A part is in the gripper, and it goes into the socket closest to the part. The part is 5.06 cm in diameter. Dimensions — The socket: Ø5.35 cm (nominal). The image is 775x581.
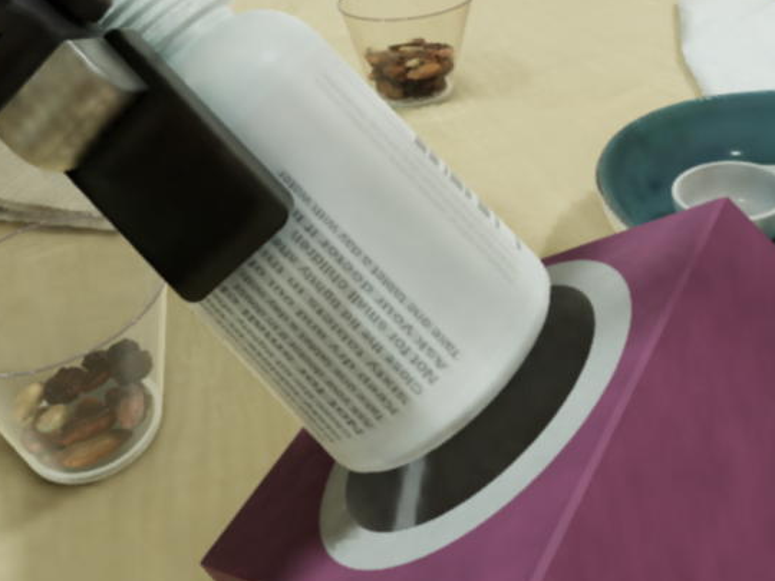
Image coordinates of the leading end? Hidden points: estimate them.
(444, 366)
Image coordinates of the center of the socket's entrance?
(461, 397)
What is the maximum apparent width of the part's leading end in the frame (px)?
277
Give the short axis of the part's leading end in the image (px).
108
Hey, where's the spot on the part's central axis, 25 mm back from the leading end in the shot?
(347, 265)
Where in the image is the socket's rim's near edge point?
(517, 458)
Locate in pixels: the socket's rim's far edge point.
(424, 357)
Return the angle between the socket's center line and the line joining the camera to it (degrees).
67.9
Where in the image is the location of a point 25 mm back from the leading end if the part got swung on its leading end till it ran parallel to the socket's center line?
(347, 264)
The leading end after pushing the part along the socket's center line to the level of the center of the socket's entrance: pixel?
(455, 377)
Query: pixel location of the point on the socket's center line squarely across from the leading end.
(449, 385)
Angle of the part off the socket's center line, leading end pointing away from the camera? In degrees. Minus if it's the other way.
0.8
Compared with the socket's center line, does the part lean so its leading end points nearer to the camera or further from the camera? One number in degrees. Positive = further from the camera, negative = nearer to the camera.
0.8
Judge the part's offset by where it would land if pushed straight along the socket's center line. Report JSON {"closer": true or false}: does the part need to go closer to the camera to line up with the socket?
{"closer": true}
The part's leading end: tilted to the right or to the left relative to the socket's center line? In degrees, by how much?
0.6 deg right
